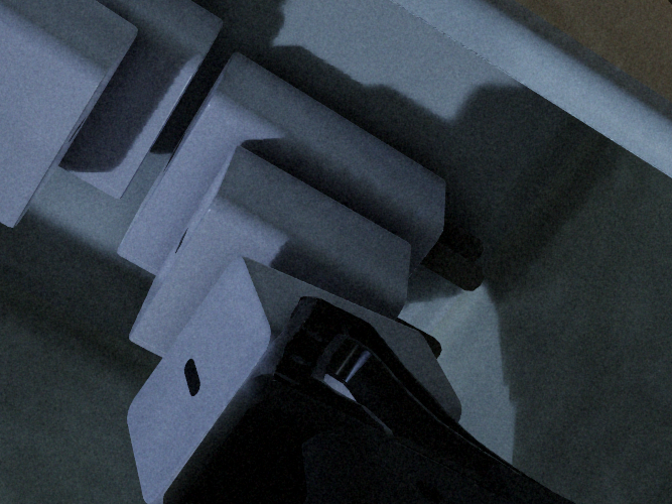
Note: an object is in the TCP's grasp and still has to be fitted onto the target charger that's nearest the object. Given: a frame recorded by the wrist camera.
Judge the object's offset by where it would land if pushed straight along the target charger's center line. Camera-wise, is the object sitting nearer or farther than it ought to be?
nearer
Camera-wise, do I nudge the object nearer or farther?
farther
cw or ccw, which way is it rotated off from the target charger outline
cw
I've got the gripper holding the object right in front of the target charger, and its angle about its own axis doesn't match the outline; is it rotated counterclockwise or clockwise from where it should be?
It's rotated 5° clockwise from where it should be.
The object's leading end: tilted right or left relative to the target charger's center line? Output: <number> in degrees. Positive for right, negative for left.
-22
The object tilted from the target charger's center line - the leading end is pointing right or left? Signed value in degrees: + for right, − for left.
-22
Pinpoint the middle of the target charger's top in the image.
[263, 326]
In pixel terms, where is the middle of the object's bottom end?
[275, 366]
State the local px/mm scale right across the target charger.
5.1
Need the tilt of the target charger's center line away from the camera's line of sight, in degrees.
35°
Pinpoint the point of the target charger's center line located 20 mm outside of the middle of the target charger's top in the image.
[246, 386]
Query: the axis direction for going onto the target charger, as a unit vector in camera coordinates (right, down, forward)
[0.05, -0.52, 0.86]
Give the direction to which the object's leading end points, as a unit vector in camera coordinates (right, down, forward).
[-0.32, -0.56, 0.76]
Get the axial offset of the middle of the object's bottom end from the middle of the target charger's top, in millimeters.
14 mm
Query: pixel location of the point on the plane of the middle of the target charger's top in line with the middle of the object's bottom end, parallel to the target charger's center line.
[285, 325]
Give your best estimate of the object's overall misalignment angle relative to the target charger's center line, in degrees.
22°
